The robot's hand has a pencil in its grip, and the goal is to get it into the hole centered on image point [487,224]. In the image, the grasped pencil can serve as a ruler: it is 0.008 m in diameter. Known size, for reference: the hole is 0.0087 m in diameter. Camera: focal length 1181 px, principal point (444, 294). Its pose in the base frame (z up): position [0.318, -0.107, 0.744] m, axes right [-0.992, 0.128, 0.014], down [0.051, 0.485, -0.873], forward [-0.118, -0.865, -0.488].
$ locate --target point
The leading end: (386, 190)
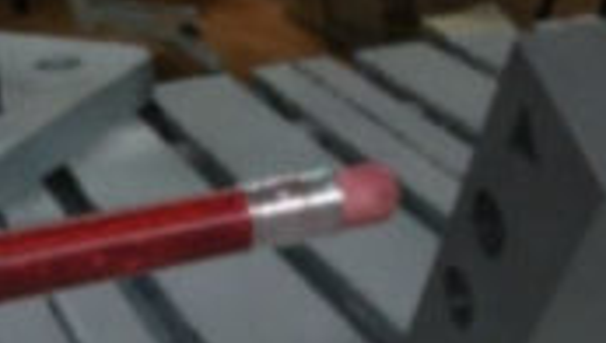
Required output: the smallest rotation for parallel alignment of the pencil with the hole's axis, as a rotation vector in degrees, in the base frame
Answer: [-1, 2, -6]

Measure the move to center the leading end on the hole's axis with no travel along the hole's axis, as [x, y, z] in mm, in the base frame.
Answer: [-2.0, 5.9, -4.1]

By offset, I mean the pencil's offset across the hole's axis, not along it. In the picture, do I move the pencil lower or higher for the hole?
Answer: Move it lower in the picture.

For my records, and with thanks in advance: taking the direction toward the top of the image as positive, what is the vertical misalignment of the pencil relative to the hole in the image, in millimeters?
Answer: +6 mm

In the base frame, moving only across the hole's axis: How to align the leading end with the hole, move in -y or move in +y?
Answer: +y

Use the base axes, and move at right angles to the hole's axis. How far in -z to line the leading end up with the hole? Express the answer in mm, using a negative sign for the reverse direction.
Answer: 4

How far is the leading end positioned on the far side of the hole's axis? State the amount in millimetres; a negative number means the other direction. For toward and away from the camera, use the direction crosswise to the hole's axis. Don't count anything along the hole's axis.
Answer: 4

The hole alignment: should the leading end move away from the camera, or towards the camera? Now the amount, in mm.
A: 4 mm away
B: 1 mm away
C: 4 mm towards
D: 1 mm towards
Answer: C

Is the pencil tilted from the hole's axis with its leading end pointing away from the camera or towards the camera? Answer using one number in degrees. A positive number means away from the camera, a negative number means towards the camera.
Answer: 6.8

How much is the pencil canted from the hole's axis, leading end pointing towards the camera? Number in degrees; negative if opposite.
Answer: -6.8
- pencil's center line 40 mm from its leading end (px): (58, 255)
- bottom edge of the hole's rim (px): (494, 259)
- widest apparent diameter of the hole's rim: 71 px
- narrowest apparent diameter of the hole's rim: 31 px
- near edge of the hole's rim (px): (503, 222)
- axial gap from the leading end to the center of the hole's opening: 11 mm
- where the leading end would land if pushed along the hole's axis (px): (465, 176)
